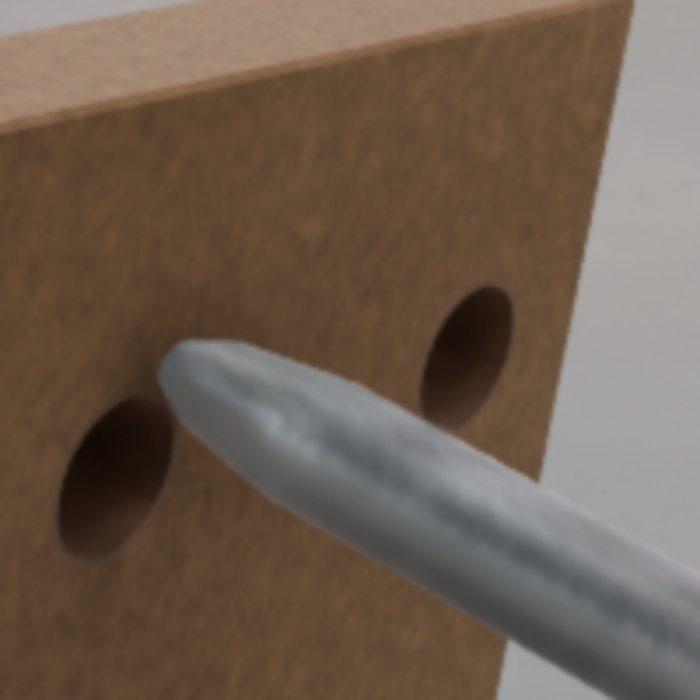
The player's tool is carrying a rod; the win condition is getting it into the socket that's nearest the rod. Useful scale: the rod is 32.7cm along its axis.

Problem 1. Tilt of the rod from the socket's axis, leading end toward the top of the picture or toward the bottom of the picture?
Up
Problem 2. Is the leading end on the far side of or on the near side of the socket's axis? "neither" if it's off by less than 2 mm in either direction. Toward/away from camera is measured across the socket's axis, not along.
neither
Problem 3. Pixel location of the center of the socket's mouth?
(116,478)
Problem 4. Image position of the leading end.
(178,363)
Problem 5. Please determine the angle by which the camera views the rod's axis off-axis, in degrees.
63.0
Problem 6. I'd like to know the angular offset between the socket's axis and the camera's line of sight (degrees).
63.1
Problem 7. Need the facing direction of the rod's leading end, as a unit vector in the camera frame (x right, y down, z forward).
[-0.79, -0.46, 0.42]
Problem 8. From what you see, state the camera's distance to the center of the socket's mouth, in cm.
40.2 cm
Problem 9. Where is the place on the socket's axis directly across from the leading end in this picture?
(138,485)
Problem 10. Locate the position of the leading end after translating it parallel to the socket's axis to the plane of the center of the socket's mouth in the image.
(156,356)
